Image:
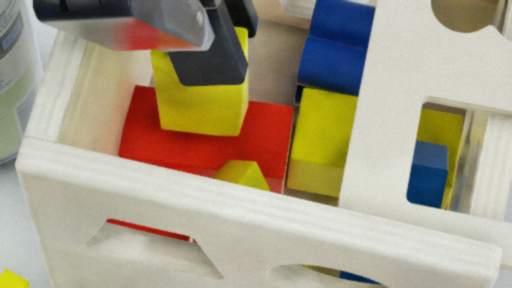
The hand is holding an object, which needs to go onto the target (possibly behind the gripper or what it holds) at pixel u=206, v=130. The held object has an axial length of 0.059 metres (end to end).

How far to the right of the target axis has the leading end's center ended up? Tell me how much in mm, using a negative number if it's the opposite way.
-0.6
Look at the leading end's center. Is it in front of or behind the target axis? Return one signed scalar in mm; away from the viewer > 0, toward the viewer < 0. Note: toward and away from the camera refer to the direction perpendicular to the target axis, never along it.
-0.1
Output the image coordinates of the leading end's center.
[204, 116]
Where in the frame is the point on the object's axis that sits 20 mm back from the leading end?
[203, 93]
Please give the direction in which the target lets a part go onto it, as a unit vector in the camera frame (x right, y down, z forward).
[-0.02, 0.40, 0.92]
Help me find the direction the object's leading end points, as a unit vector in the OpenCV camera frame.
[-0.01, 0.38, 0.92]
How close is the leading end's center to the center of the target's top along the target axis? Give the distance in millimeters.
11.7 mm
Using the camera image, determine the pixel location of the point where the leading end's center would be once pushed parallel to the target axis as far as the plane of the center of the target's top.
[204, 130]
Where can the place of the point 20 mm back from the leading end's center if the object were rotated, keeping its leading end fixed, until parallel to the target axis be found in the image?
[204, 92]
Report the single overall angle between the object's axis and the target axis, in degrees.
1°
